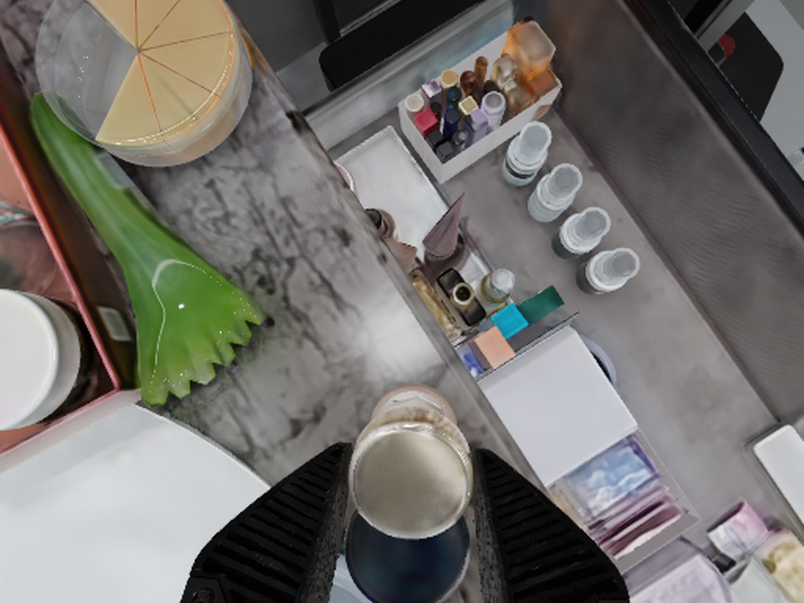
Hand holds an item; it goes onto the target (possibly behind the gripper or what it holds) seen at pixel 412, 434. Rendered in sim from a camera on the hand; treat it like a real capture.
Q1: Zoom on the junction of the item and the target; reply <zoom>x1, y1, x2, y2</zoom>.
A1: <zoom>300, 360, 510, 570</zoom>
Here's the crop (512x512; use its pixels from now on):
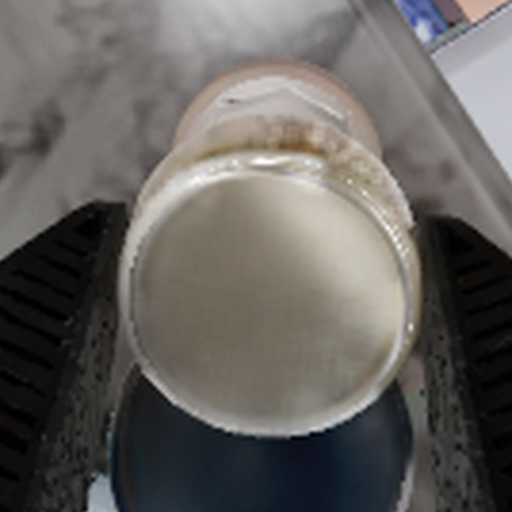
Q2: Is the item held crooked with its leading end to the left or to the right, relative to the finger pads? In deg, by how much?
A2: 0 degrees
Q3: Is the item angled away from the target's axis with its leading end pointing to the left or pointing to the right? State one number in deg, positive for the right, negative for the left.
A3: 1
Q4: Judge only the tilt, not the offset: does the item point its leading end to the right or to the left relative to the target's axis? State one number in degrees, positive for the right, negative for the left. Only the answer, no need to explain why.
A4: 1
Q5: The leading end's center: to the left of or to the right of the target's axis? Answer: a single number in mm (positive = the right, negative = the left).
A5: 0.4
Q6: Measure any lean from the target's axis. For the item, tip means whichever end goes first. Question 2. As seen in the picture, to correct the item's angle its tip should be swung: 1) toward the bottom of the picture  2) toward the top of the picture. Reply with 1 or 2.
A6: 1
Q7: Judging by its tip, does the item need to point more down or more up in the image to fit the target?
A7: down
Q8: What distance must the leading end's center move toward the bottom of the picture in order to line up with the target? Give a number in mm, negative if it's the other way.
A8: -1.6
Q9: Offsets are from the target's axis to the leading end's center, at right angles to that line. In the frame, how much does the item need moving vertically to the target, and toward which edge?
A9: 1.6 mm, toward the top edge
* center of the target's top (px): [274, 181]
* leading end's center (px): [272, 246]
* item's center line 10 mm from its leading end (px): [270, 287]
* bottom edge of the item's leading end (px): [273, 378]
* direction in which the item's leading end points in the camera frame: [0.04, -0.17, 0.98]
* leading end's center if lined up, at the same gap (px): [269, 233]
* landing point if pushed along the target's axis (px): [277, 191]
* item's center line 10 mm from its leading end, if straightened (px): [270, 263]
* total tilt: 16 degrees
